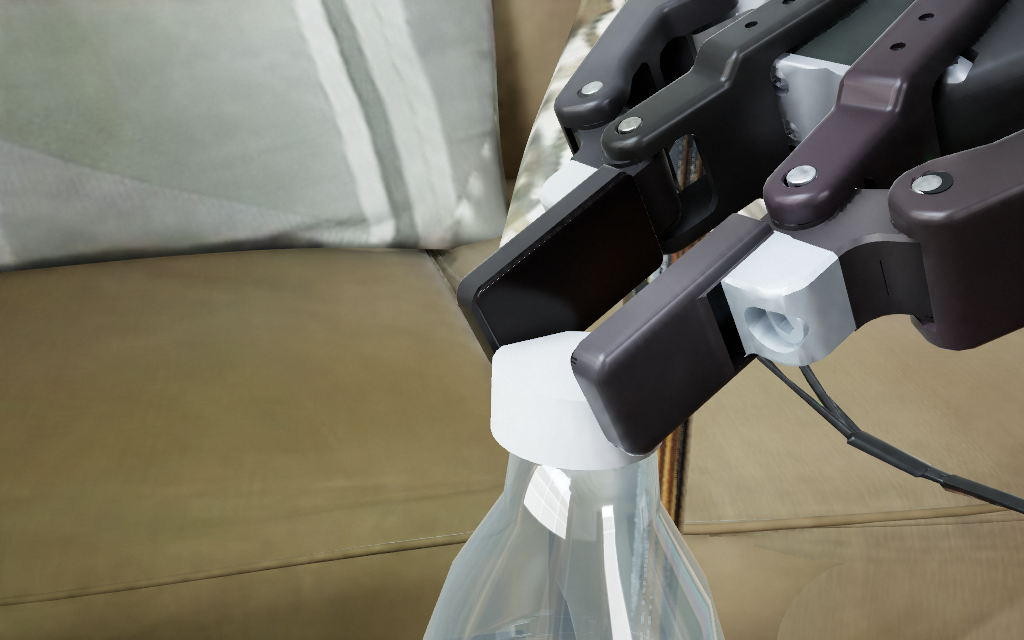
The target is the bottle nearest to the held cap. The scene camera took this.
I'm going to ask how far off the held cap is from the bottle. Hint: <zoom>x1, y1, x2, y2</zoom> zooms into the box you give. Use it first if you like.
<zoom>400, 300, 710, 610</zoom>
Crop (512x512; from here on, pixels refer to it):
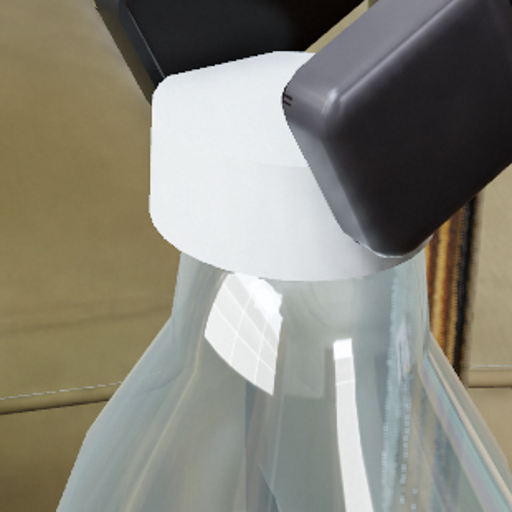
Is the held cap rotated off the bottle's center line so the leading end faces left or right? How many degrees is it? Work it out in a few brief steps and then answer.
Leading end at [291, 211]
10 mm back along its center line: [297, 123]
If it were straight, that would be at [295, 123]
The difference has a component of 1.4 px right
At about 9.85 px/mm, that's 1.4 / 9.85 = 0.1 mm
Its tail end leans asin(0.1 / 10) = 1° that way, so its leading end points left
Answer: Left, 1 degree
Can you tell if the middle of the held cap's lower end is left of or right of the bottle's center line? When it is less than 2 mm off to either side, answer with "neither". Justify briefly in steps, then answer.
Leading end at [291, 211], bottle at [304, 231]
Gap along the axis ≈ 2.8 mm
Pushed straight on, it lands at [290, 235]
Its miss has a component of 13.1 px left
Scale that way ≈ 9.57 px/mm
Offset = 13.1 / 9.57 = 1.4 mm
Answer: neither
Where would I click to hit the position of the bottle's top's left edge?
[183, 225]
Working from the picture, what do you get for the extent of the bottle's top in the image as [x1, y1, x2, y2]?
[183, 178, 425, 292]
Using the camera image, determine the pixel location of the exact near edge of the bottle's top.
[301, 291]
